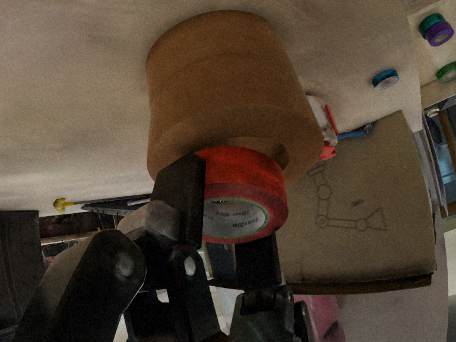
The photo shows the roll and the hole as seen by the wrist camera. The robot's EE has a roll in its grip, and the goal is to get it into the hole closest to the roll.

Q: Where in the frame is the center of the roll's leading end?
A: (228, 185)
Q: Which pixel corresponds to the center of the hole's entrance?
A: (237, 168)
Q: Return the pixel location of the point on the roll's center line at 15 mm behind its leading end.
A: (229, 212)
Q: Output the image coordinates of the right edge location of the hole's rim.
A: (289, 160)
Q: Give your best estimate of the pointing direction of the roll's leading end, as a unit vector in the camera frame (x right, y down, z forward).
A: [-0.01, -0.75, 0.66]
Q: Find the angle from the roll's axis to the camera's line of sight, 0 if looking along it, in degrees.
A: 52.0°
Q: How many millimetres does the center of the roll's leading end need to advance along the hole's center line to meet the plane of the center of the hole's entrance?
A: 10.2 mm
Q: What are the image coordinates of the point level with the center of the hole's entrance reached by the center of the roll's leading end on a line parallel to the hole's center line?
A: (226, 167)
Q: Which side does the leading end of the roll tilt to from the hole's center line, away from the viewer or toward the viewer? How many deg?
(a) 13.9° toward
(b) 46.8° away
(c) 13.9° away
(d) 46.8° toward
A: c
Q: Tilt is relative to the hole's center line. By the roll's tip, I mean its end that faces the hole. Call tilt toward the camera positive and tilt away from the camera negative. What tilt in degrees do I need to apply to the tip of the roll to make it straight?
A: +13.9°
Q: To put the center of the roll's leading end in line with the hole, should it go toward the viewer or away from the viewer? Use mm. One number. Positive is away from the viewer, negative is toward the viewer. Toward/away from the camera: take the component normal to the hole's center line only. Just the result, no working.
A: 3.0
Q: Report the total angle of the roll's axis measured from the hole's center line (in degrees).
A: 14.8°
